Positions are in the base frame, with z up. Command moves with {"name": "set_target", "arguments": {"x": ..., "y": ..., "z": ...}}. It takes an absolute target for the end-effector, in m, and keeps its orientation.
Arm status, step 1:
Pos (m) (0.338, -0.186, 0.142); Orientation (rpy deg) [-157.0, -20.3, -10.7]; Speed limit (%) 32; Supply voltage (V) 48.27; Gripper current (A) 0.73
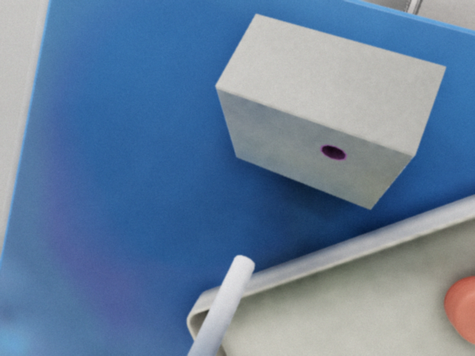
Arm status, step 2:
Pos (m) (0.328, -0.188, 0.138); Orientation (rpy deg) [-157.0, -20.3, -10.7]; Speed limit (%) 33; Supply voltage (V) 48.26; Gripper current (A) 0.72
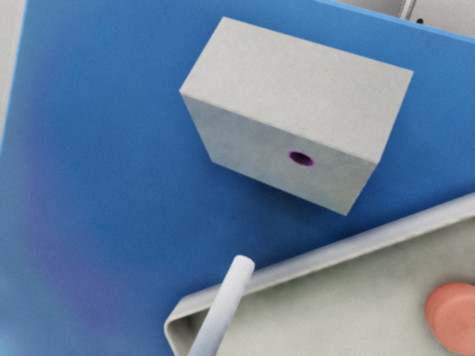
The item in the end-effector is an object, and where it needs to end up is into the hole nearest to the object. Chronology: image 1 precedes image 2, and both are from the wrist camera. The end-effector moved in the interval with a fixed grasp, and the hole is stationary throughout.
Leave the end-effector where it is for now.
{"name": "set_target", "arguments": {"x": 0.328, "y": -0.188, "z": 0.138}}
